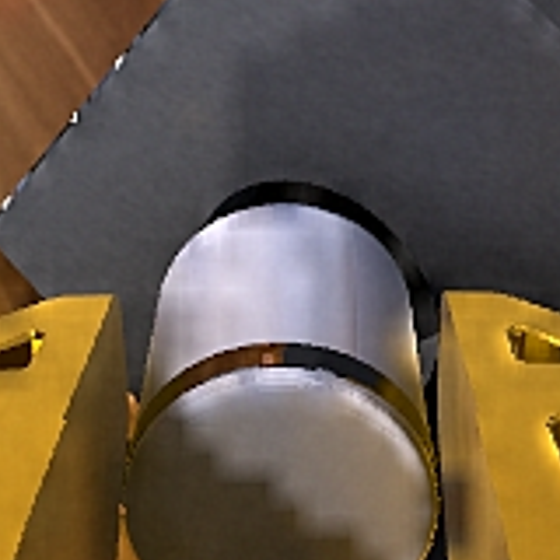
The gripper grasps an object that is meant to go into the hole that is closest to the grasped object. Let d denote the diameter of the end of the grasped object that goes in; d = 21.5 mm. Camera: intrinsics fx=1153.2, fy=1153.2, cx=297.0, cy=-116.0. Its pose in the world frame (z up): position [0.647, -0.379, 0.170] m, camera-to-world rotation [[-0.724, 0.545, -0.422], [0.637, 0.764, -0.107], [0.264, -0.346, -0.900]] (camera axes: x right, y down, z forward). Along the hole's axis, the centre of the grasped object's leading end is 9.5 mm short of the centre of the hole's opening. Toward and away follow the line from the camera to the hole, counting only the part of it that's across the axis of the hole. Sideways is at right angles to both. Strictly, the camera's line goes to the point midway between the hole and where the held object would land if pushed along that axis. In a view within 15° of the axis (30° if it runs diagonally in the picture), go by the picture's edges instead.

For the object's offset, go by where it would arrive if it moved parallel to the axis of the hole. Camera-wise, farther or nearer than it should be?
Nearer

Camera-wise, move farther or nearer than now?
Farther

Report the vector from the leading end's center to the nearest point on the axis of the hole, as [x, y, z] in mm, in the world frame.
[3.2, 2.9, -4.3]

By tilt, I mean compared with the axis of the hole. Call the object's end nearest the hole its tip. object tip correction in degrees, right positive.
22

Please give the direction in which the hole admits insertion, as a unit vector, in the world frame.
[-0.80, 0.00, -0.60]

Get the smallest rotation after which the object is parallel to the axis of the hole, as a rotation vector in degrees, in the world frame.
[11, 17, -15]

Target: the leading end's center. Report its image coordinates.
[284, 310]

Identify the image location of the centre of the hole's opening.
[310, 304]

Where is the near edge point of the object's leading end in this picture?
[345, 213]

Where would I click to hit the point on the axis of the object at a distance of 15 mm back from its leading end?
[281, 439]

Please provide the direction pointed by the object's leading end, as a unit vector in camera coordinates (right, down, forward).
[0.00, -0.28, 0.96]

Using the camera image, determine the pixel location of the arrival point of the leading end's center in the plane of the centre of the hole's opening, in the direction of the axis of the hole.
[328, 254]

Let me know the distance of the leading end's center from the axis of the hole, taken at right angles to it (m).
0.0061

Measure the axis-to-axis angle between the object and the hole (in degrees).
25
